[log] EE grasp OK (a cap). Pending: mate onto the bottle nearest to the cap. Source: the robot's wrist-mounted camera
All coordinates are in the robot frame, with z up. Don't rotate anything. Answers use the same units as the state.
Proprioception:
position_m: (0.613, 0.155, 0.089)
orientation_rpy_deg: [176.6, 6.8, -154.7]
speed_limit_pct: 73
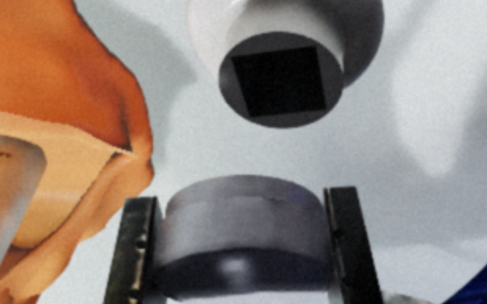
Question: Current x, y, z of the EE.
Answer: (0.613, 0.155, 0.089)
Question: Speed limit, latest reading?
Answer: 73%
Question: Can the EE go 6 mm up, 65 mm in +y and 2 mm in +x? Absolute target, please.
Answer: (0.615, 0.220, 0.095)
